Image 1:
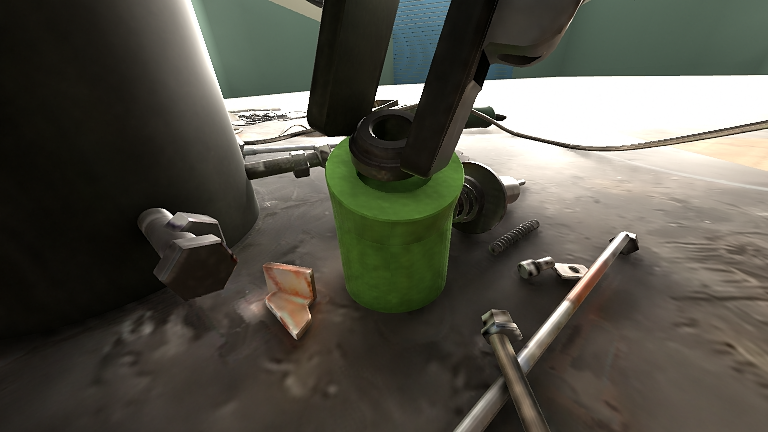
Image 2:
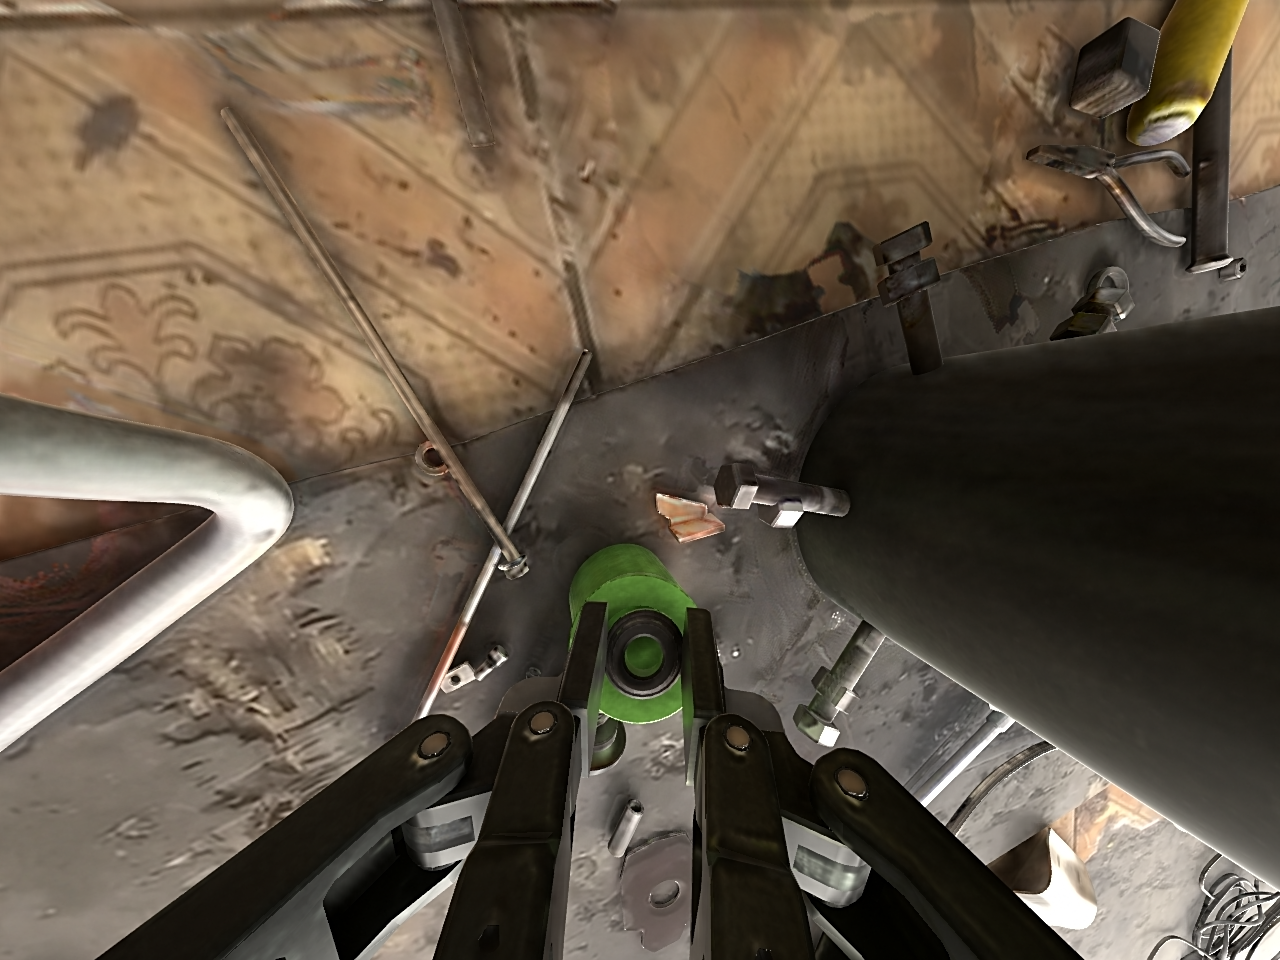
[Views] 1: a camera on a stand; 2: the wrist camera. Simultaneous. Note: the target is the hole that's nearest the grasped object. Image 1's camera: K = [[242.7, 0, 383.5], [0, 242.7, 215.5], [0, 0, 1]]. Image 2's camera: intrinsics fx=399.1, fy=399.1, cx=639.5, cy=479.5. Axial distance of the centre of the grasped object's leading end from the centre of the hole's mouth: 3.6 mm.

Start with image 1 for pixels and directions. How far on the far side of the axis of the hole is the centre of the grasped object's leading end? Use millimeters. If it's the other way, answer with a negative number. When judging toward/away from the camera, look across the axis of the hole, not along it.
0.7
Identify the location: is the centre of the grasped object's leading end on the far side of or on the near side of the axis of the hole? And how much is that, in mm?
far side, 0.7 mm
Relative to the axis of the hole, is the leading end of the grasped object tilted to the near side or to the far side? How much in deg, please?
far side, 3°
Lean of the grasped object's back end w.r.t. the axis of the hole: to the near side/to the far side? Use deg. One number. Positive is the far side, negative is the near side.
-3
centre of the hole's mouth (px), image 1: (394, 164)
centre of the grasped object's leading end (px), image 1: (390, 154)
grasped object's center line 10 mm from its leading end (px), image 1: (391, 127)
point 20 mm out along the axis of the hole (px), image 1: (399, 106)
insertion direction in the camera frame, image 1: [-0.02, 0.60, 0.80]
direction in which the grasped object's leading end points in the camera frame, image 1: [0.01, 0.56, 0.83]
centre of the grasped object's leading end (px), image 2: (643, 649)
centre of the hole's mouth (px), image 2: (638, 647)
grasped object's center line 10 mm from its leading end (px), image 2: (643, 656)
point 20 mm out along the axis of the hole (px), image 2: (637, 664)
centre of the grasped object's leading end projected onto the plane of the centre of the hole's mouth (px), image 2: (644, 647)
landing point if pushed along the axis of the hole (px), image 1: (390, 162)
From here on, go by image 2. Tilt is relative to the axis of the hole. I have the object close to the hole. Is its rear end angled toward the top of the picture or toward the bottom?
Top
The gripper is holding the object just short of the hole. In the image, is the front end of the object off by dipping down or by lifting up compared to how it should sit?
down
